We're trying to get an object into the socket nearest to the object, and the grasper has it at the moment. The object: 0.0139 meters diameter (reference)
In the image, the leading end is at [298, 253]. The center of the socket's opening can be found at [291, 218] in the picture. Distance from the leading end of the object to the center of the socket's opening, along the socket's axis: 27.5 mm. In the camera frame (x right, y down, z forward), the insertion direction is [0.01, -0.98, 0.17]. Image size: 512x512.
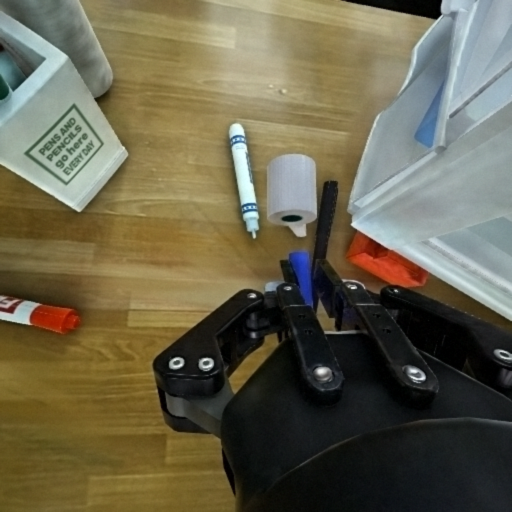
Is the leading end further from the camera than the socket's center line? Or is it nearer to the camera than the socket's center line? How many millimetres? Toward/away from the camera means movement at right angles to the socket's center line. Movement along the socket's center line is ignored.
Can't tell exactly from this view: probably between 12.0 mm nearer and 2.0 mm nearer. A closer look or another angle would help.
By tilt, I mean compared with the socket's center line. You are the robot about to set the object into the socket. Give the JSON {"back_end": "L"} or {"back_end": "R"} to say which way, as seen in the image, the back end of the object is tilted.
{"back_end": "R"}
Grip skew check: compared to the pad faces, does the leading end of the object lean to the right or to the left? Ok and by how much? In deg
1.3 degrees left
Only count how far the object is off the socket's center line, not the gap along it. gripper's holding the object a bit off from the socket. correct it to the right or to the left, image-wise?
to the left
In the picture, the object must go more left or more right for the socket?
More left
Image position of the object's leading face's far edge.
[298, 255]
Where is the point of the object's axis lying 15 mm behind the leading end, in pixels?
[300, 275]
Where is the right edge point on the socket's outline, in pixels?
[302, 218]
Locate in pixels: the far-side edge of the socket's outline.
[291, 221]
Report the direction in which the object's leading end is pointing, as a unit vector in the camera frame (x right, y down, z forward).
[-0.04, -0.98, 0.20]
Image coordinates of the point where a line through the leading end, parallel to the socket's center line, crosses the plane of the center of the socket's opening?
[297, 215]
